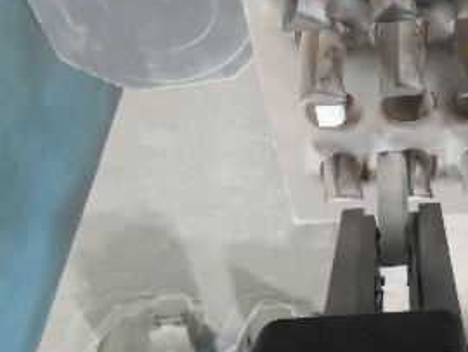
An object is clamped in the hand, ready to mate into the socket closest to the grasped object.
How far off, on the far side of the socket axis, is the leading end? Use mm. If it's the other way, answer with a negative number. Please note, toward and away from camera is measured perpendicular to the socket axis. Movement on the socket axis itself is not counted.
2
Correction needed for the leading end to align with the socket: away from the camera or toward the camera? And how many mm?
toward, 2 mm
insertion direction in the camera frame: [0.01, -0.63, 0.78]
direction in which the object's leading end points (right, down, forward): [-0.02, -0.75, 0.66]
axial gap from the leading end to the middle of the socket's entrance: 14 mm
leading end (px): (391, 158)
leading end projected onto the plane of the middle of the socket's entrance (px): (391, 112)
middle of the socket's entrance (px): (407, 105)
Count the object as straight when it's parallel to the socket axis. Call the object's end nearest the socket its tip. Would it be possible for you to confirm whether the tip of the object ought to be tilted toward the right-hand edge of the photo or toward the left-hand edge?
It ought to be tilted toward the right-hand edge.
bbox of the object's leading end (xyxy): [376, 149, 406, 167]
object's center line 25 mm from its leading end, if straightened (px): (392, 253)
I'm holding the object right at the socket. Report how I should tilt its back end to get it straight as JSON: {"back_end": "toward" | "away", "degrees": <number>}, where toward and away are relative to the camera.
{"back_end": "toward", "degrees": 10}
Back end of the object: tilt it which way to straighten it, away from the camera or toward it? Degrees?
Toward the camera, 10°
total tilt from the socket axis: 10°
